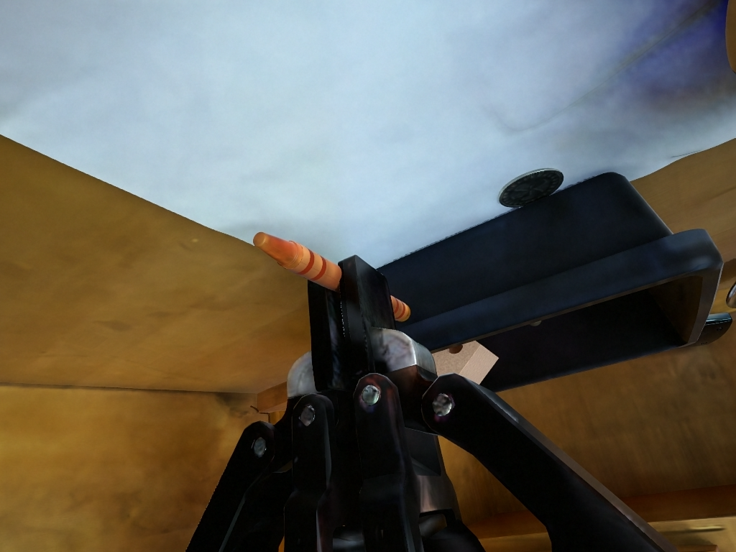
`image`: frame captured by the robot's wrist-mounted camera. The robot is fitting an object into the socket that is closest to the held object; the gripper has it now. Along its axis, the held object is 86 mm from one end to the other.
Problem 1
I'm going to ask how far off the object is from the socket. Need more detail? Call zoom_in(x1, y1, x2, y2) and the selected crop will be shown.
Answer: zoom_in(370, 300, 480, 410)
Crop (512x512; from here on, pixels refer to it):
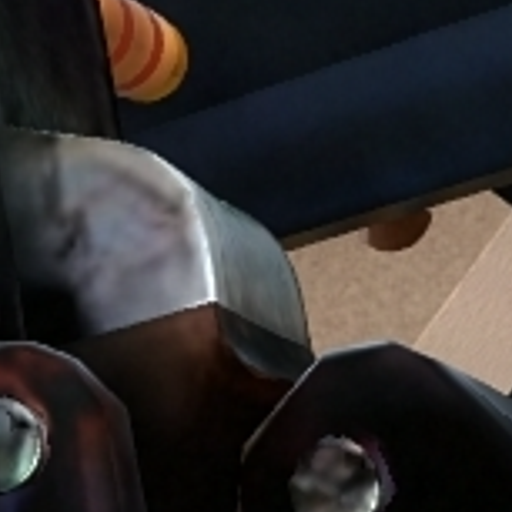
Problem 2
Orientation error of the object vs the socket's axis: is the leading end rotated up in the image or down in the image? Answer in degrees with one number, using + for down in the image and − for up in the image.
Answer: -2
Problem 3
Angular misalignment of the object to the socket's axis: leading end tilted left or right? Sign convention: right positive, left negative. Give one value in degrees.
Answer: 1
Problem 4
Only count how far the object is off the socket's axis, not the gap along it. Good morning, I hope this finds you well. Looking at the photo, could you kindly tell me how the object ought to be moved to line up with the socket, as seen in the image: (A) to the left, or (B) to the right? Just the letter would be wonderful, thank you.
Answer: A
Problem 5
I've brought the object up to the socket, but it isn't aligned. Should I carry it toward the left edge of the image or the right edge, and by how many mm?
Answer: The left edge, 1.4 mm
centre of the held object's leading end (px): (149, 60)
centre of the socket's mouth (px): (389, 208)
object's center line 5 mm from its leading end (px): (125, 48)
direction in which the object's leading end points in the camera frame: [0.47, 0.28, 0.83]
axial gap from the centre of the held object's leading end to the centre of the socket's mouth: 75.2 mm
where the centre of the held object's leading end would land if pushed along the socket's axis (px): (401, 217)
